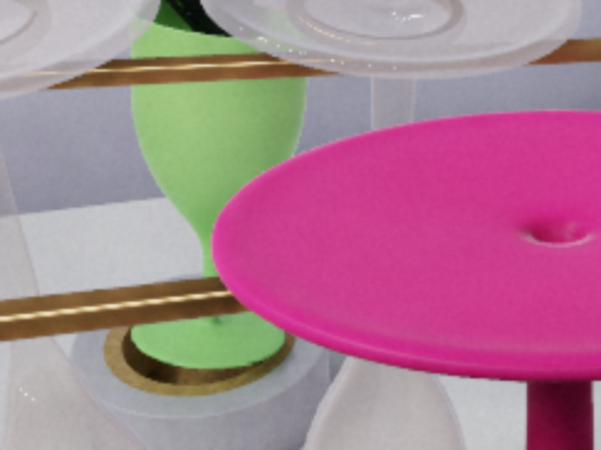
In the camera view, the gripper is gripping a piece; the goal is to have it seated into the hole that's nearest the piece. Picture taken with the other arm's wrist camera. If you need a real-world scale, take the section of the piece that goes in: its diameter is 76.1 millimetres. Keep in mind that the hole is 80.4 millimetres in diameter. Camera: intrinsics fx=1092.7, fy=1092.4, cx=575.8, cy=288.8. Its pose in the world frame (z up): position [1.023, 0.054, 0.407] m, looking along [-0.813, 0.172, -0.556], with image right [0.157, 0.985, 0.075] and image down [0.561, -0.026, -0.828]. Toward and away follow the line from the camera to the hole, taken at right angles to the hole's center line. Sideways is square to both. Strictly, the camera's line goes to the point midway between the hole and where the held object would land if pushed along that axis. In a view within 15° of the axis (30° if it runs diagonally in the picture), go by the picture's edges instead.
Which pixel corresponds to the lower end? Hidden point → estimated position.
(209, 334)

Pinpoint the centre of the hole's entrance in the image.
(202, 337)

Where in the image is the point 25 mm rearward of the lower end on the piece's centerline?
(211, 291)

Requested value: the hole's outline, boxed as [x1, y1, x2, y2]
[121, 295, 279, 385]

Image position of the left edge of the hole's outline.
(121, 349)

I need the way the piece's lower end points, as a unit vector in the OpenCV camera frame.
[-0.17, 0.90, 0.39]

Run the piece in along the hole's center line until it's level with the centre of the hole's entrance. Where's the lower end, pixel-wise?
(211, 348)

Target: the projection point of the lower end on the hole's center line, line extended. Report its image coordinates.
(200, 323)

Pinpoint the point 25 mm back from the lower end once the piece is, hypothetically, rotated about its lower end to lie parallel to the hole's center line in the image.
(204, 295)

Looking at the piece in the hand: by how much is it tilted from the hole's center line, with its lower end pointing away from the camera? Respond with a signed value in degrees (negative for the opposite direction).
-7.8

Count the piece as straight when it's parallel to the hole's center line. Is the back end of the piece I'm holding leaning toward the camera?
No.

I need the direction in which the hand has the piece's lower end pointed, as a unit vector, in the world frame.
[0.16, -0.13, -0.98]

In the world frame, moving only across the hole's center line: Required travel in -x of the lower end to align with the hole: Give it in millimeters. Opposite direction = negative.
10.0

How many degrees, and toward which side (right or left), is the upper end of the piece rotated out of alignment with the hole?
8.9° to the right

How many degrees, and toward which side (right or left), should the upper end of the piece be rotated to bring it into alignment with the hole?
8.9° to the left

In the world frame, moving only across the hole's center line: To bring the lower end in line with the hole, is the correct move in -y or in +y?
-y

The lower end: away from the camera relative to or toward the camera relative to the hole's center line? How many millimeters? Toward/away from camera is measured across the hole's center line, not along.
Hard to tell from this view: somewhere between 19.0 mm toward and 9.0 mm toward. A closer look or another angle would help.

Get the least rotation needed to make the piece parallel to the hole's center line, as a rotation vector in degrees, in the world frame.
[7, 9, 0]
